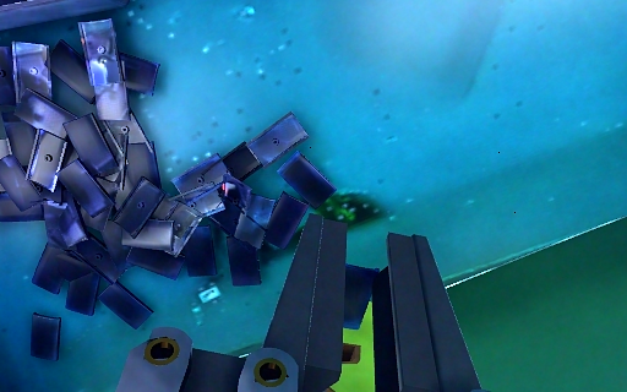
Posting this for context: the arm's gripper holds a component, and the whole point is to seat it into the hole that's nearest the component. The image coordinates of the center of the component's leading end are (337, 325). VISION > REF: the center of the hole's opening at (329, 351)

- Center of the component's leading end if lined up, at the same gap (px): (333, 334)
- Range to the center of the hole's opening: 17.1 cm
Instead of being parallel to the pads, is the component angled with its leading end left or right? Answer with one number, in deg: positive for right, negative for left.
-1
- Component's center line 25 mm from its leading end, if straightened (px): (349, 283)
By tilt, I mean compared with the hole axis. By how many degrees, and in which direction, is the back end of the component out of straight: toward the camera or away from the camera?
13°, away from the camera
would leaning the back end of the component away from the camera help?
no
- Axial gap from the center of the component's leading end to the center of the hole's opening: 11.9 mm
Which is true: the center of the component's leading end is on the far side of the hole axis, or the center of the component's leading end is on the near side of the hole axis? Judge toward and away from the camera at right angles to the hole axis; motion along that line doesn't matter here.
Far side
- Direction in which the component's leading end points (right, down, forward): [-0.19, 0.84, 0.51]
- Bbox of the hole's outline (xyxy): [303, 339, 355, 361]
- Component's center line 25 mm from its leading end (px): (354, 272)
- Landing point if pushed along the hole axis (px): (333, 341)
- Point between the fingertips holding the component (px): (359, 258)
